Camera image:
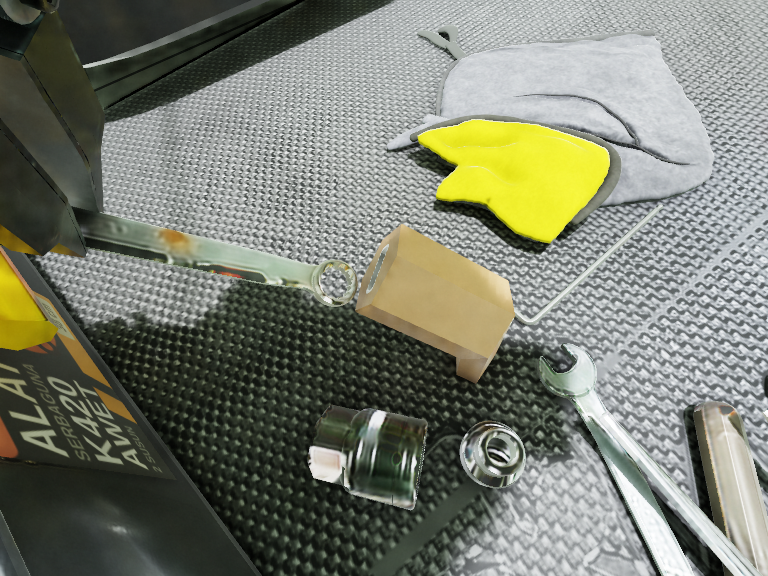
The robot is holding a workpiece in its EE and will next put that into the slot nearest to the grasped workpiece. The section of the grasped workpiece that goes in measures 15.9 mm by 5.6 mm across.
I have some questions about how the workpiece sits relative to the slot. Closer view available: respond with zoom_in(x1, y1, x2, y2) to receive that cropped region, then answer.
zoom_in(180, 160, 410, 390)
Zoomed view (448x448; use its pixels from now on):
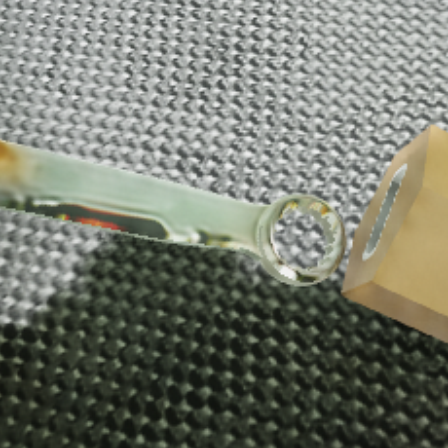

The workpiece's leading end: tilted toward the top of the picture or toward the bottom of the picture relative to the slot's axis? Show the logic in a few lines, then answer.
Leading end at (342, 250)
50 mm back along its center line: (36, 173)
If it were straight, that would be at (63, 120)
The difference has a component of 55.7 px toward the bottom of the picture
At about 6.49 px/mm, that's 55.7 / 6.49 = 8.6 mm
Its tail end leans asin(8.6 / 50) = 10° that way, so its leading end points toward the top of the picture
So: Up

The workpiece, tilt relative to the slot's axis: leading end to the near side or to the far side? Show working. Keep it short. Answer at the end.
If it were straight, the workpiece would be seen about 79° from end-on
It's seen about 70° from end-on
Its tail end leans 79 - 70 = 9° to the near side, so its leading end points to the far side
So: Far side

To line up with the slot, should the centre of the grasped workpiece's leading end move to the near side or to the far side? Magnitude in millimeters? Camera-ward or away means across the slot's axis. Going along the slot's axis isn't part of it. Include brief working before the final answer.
Leading end at (342, 250), slot at (384, 211)
Gap along the axis ≈ 2.8 mm
Pushed straight in, it lands at (356, 256)
Its miss has a component of 5.6 px to the far side
Scale that way ≈ 1.26 px/mm
Offset = 5.6 / 1.26 = 4.4 mm
So: 4.4 mm to the near side

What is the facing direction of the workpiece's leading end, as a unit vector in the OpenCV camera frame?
[0.88, 0.23, 0.42]
